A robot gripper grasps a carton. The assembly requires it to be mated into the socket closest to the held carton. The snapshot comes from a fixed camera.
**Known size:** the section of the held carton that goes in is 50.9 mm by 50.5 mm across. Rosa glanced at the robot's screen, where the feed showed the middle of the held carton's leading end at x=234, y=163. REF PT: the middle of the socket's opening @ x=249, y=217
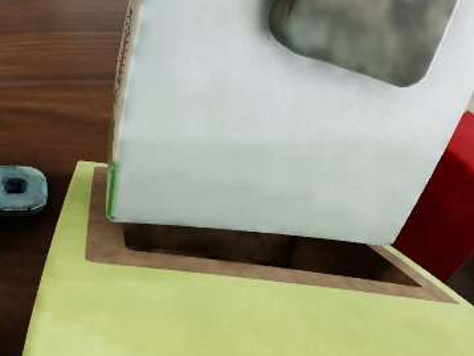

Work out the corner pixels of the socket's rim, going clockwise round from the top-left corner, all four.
x=115, y=171, x=308, y=203, x=424, y=288, x=124, y=250

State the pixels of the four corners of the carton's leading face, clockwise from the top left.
x=110, y=107, x=303, y=134, x=392, y=249, x=104, y=224

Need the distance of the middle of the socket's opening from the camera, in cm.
9.1 cm

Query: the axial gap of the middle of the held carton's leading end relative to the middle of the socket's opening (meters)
0.010 m

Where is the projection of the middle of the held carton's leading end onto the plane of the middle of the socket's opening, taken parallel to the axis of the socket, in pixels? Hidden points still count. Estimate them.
x=222, y=210

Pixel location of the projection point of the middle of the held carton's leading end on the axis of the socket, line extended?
x=261, y=170

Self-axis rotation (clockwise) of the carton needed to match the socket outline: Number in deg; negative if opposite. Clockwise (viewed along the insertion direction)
0.7

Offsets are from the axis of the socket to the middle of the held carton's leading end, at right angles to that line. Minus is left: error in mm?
-6 mm

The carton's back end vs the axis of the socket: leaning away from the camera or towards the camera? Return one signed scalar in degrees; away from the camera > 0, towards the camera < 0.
-16.7

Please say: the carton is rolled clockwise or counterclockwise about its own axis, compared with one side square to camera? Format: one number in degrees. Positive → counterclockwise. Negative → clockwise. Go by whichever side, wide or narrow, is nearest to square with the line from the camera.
19.1

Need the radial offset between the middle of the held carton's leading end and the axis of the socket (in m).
0.006 m
